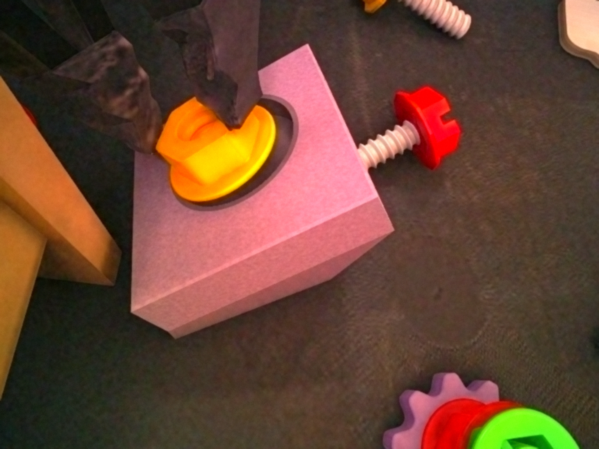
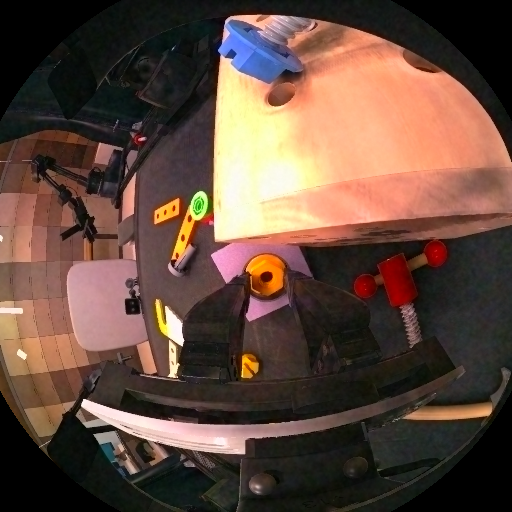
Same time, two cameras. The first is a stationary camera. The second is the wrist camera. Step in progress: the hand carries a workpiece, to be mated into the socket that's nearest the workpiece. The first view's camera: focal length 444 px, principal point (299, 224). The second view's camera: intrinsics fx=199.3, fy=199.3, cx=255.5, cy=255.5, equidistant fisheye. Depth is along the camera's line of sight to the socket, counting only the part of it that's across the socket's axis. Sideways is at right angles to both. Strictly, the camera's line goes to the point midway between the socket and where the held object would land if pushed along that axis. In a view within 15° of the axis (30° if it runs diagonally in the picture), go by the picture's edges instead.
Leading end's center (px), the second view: (266, 274)
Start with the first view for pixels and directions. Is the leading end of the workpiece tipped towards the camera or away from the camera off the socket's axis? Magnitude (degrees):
Towards, 2°
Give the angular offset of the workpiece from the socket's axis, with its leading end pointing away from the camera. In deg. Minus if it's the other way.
-2
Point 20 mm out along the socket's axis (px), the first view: (191, 100)
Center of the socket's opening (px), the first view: (231, 149)
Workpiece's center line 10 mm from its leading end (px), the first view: (202, 128)
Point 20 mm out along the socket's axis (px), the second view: (268, 286)
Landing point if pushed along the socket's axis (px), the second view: (266, 273)
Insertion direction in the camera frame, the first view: [0.41, 0.51, 0.76]
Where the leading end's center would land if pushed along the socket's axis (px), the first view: (229, 159)
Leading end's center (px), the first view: (223, 152)
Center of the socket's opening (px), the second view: (266, 278)
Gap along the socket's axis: 3.2 mm
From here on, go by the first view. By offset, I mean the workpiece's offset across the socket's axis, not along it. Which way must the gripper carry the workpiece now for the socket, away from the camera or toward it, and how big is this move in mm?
Away from the camera, 3.3 mm.
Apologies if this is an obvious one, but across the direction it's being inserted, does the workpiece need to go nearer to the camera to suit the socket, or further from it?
further
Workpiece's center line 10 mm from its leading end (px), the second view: (267, 278)
